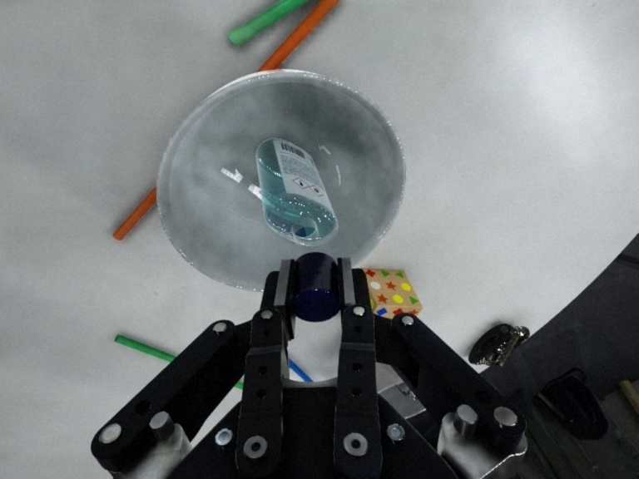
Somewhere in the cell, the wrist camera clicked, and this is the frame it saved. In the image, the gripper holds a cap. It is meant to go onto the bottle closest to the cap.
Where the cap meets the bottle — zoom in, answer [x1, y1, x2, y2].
[200, 190, 370, 360]
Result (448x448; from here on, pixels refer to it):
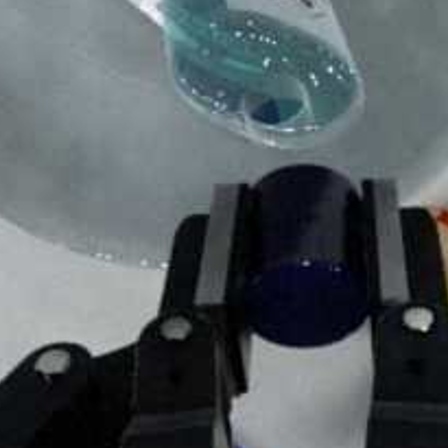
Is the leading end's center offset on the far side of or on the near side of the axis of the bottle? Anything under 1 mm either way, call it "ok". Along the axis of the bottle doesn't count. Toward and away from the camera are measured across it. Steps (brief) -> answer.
Leading end at [303, 207], bottle at [274, 99]
Gap along the axis ≈ 35.8 mm
Pushed straight on, it lands at [274, 101]
Its miss has a component of 1.4 px to the far side
Scale that way ≈ 3.38 px/mm
Offset = 1.4 / 3.38 = 0.4 mm
Answer: ok
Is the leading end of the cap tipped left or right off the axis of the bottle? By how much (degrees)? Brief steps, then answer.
Leading end at [303, 207]
20 mm back along its center line: [304, 281]
If it were straight, that would be at [324, 280]
The difference has a component of 19.7 px left
At about 5.36 px/mm, that's 19.7 / 5.36 = 3.7 mm
Its tail end leans asin(3.7 / 20) = 11° that way, so its leading end points right
Answer: 11° right
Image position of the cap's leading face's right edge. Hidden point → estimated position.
[362, 198]
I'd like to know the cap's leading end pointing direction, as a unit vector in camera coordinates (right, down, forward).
[-0.01, -0.64, 0.77]
